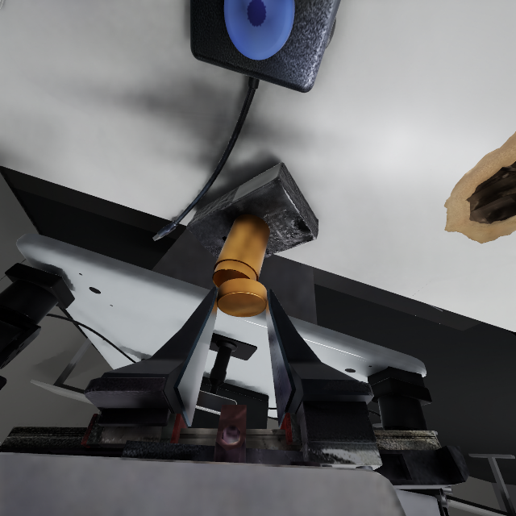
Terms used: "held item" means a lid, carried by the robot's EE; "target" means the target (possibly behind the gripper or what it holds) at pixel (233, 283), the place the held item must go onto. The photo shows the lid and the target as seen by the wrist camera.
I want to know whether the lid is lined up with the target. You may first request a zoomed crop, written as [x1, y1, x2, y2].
[170, 230, 280, 340]
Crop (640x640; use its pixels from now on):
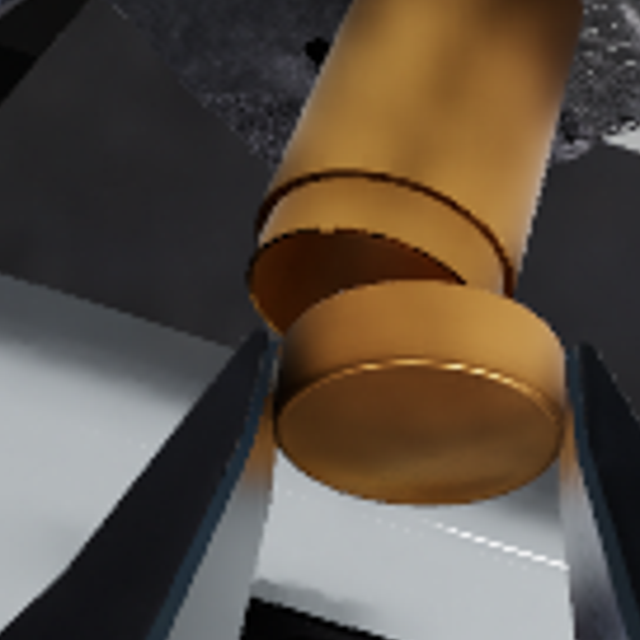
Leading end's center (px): (423, 364)
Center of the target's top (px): (367, 309)
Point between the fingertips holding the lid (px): (423, 361)
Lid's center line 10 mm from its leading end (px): (419, 438)
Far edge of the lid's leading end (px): (398, 434)
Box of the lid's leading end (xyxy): [280, 280, 564, 436]
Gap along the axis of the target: 0.006 m
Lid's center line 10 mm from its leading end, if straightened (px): (401, 436)
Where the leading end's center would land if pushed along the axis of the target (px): (435, 325)
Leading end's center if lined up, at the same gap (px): (354, 347)
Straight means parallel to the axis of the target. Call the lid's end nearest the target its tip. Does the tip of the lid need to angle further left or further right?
Further right
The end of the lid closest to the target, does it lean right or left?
It leans left.
